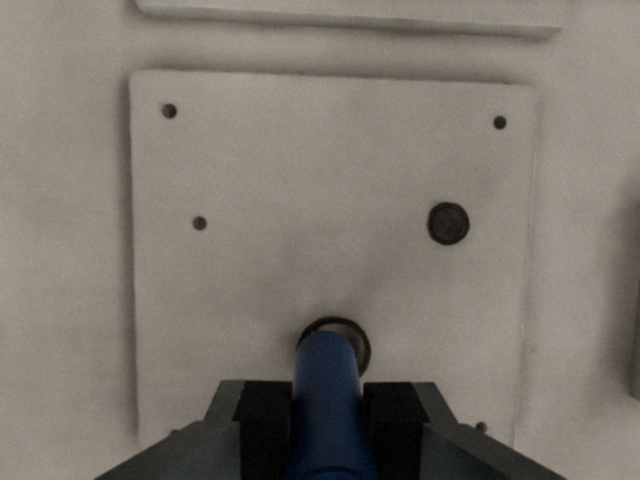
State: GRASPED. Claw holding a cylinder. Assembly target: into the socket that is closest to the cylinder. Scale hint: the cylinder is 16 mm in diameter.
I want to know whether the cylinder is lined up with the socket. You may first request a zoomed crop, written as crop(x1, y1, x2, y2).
crop(210, 210, 480, 480)
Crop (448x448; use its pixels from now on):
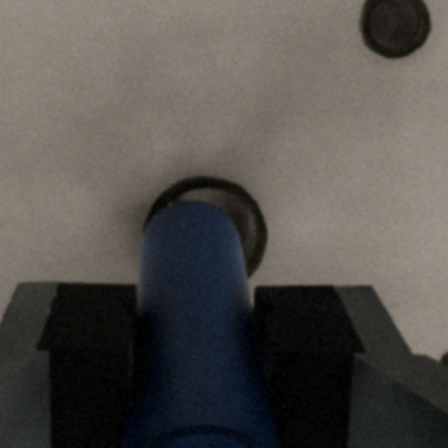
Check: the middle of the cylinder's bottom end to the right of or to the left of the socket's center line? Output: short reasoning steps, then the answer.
Leading end at [190, 244], socket at [205, 238]
Gap along the axis ≈ 6.9 mm
Pushed straight in, it lands at [187, 229]
Its miss has a component of 15.2 px to the left
Scale that way ≈ 5.81 px/mm
Offset = 15.2 / 5.81 = 2.6 mm
=> Left
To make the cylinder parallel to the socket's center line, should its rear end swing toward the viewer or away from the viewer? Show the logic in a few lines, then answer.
Leading end at [190, 244]
30 mm back along its center line: [196, 367]
If it were straight, that would be at [213, 339]
The difference has a component of 23.0 px away from the viewer
At about 7.86 px/mm, that's 23.0 / 7.86 = 2.9 mm
Its rear end leans asin(2.9 / 30) = 6° that way, so its leading end points toward the viewer
=> Toward
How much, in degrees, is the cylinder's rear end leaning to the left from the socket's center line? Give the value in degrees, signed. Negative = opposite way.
5
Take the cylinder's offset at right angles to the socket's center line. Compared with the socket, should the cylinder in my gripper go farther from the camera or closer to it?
It should go farther from the camera.
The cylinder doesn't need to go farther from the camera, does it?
Yes, it does.
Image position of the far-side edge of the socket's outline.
[218, 286]
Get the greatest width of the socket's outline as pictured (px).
104
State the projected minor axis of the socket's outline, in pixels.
99
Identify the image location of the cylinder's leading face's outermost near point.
[178, 200]
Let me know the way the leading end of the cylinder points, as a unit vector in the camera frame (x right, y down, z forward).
[-0.01, -0.22, 0.98]
